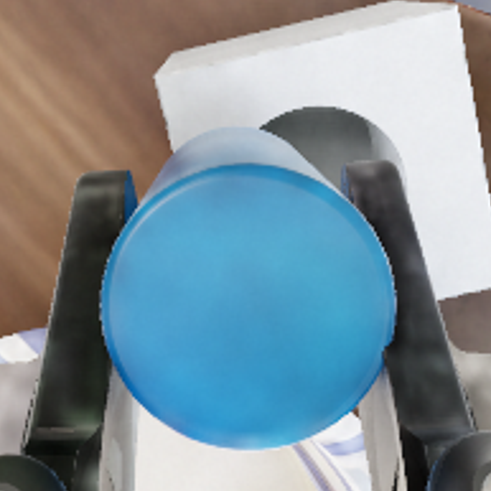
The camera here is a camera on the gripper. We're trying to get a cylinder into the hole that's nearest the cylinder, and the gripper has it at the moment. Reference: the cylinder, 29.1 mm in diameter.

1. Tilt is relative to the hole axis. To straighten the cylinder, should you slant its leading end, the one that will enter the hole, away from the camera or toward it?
toward
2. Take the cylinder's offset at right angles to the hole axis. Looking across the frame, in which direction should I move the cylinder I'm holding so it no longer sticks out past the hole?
To the right.
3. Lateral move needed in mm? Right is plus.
15 mm
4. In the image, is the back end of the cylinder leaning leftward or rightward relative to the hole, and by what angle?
Rightward, 2°
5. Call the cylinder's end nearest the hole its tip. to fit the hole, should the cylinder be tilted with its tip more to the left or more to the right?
right
